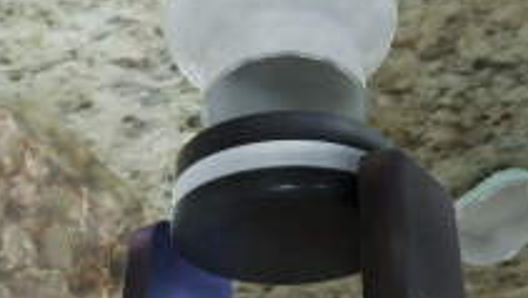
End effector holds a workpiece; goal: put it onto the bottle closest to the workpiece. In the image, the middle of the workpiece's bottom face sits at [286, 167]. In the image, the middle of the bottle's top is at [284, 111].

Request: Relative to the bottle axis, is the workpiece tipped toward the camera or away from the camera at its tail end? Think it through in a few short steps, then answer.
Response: Leading end at [286, 167]
10 mm back along its center line: [288, 221]
If it were straight, that would be at [289, 216]
The difference has a component of 5.9 px away from the camera
At about 3.41 px/mm, that's 5.9 / 3.41 = 1.7 mm
Its tail end leans asin(1.7 / 10) = 10° that way, so its leading end points toward the camera
Answer: Away
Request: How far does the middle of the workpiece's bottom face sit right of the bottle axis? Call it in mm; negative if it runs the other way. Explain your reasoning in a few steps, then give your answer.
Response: Leading end at [286, 167], bottle at [284, 111]
Gap along the axis ≈ 9.5 mm
Pushed straight on, it lands at [283, 125]
Its miss has a component of 1.8 px left
Scale that way ≈ 5.27 px/mm
Offset = 1.8 / 5.27 = 0.3 mm
Answer: -0.3
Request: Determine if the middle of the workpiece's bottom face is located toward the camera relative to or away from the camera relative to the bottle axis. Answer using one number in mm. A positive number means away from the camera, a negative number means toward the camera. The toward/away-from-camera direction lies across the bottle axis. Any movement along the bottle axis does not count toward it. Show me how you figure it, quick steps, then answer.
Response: Leading end at [286, 167], bottle at [284, 111]
Gap along the axis ≈ 9.5 mm
Pushed straight on, it lands at [283, 125]
Its miss has a component of 14.2 px away from the camera
Scale that way ≈ 3.49 px/mm
Offset = 14.2 / 3.49 = 4.1 mm
Answer: 4.1
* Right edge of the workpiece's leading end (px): [397, 162]
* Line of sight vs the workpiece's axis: 63 degrees
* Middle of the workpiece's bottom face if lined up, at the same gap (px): [287, 152]
